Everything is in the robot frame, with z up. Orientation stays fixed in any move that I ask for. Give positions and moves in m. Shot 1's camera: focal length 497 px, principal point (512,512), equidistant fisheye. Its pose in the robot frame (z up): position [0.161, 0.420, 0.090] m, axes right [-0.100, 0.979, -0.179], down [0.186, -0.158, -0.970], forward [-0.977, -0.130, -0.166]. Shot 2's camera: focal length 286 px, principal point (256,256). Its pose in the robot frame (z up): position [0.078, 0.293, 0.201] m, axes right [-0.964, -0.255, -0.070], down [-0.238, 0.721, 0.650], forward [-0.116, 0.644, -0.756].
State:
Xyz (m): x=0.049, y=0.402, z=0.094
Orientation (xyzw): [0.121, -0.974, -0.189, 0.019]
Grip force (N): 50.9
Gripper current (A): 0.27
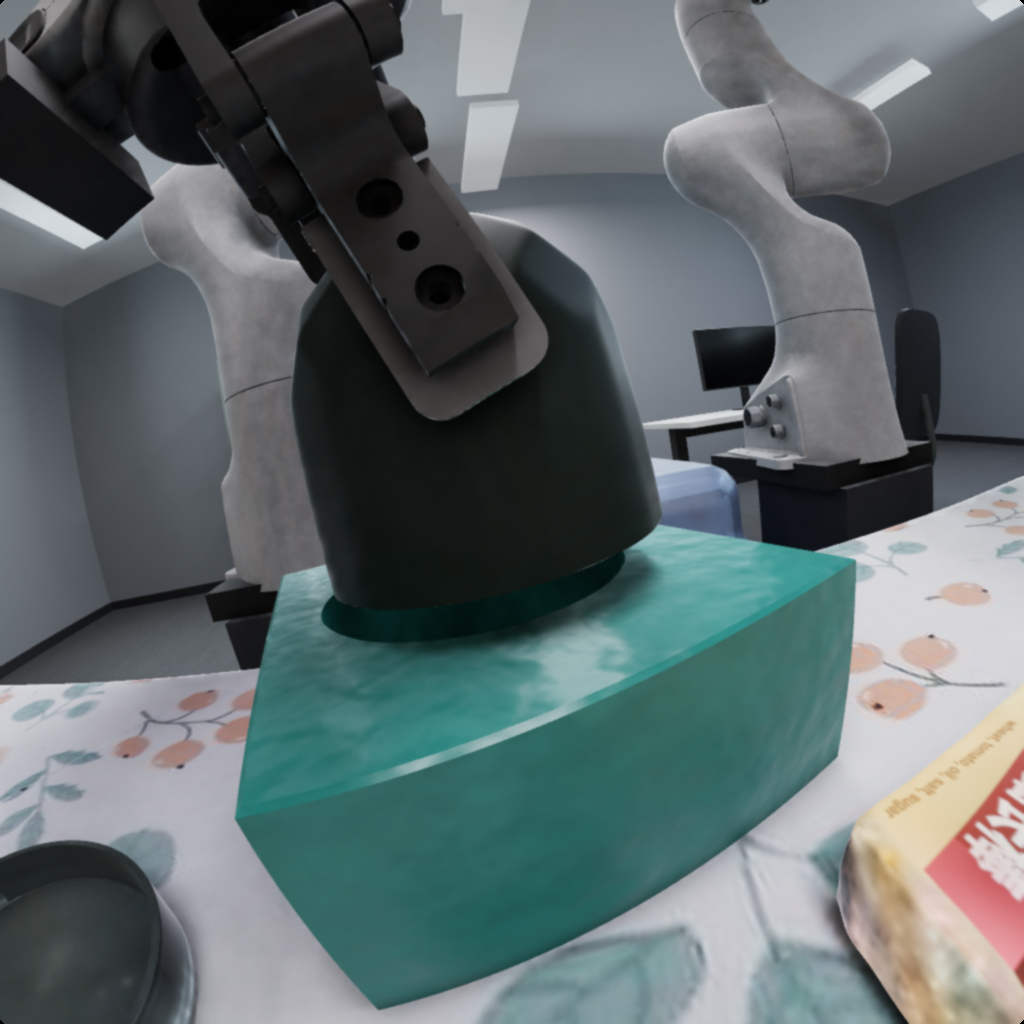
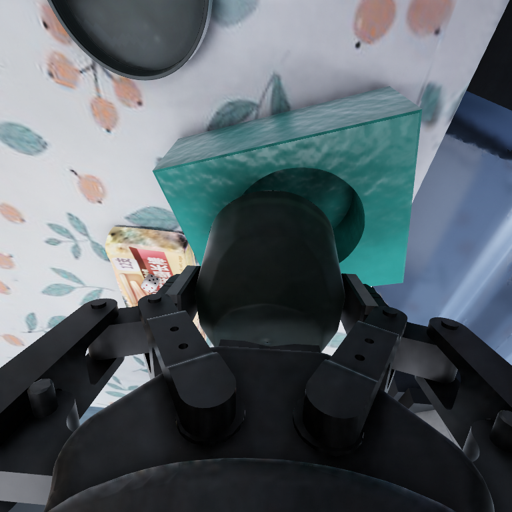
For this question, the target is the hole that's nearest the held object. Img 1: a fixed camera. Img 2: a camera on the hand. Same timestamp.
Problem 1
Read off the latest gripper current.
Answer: 0.27 A

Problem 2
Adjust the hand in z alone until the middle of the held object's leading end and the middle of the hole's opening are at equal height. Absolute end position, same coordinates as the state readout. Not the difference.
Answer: x=0.049, y=0.402, z=0.083

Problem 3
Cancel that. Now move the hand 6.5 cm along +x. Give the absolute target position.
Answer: x=0.114, y=0.402, z=0.094
